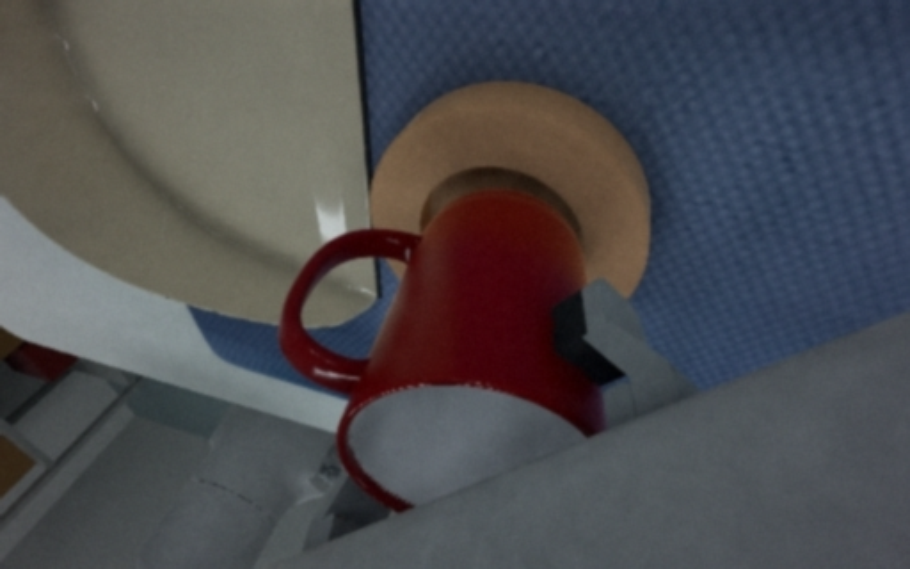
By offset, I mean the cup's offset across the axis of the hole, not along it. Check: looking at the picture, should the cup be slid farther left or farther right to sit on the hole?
Farther left
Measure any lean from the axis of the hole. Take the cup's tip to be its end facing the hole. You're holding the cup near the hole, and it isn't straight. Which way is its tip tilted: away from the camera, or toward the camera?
away
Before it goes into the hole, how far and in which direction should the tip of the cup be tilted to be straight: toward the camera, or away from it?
6° toward the camera
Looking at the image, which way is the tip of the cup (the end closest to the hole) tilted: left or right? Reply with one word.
left
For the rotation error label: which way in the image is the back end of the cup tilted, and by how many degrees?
Right, 8°
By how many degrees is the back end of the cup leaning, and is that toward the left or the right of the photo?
8°, toward the right.
